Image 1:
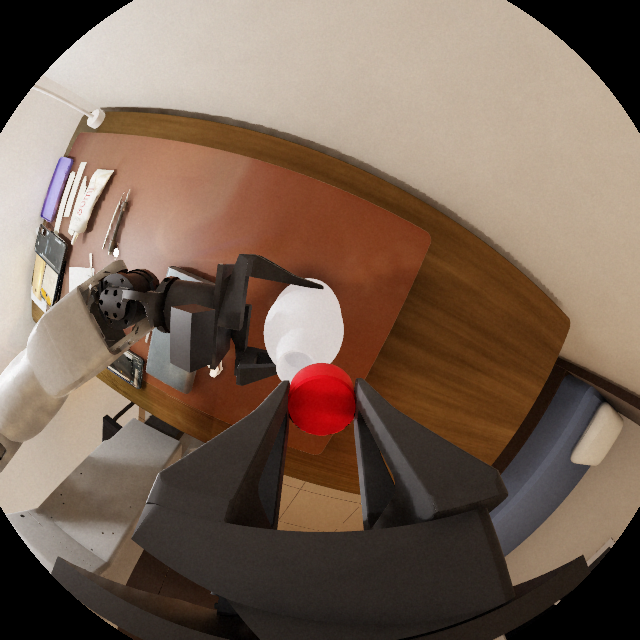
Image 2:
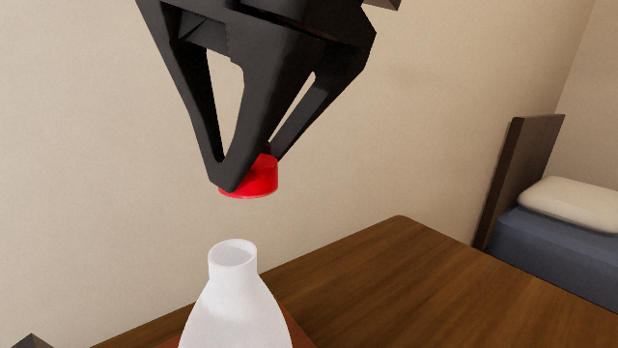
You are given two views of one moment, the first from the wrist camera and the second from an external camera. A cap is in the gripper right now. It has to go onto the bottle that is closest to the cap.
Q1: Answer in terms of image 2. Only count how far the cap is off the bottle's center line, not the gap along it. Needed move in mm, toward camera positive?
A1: 11.3 mm
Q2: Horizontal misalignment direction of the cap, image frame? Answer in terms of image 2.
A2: right
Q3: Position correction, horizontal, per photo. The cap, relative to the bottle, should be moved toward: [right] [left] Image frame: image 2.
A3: Left
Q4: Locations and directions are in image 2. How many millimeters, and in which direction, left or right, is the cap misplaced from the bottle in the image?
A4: 9.0 mm, right
